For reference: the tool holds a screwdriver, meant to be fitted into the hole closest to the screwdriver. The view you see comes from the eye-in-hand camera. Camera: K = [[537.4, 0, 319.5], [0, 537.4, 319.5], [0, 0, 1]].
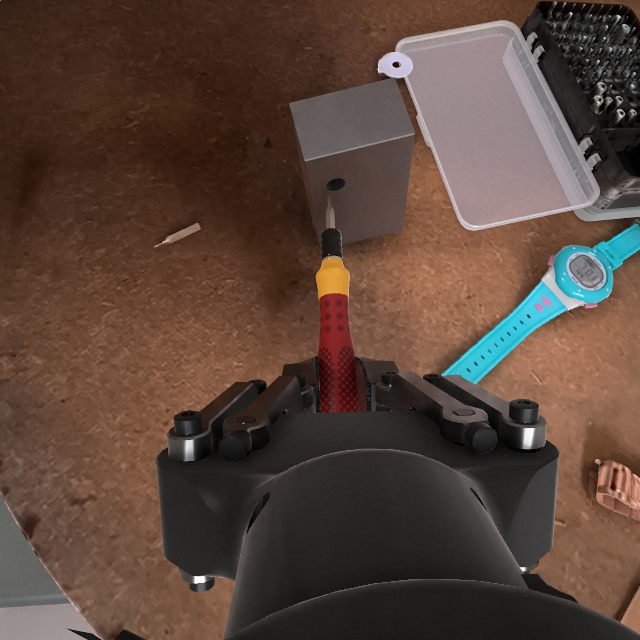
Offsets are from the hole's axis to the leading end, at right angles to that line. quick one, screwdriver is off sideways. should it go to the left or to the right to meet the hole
to the right

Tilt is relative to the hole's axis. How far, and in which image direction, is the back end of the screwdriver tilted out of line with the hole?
11.1° to the left

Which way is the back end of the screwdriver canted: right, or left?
It's canted left.
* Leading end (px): [329, 195]
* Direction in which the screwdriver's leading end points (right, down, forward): [-0.03, -0.94, 0.35]
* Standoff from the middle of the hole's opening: 6 mm
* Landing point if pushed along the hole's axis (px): [326, 186]
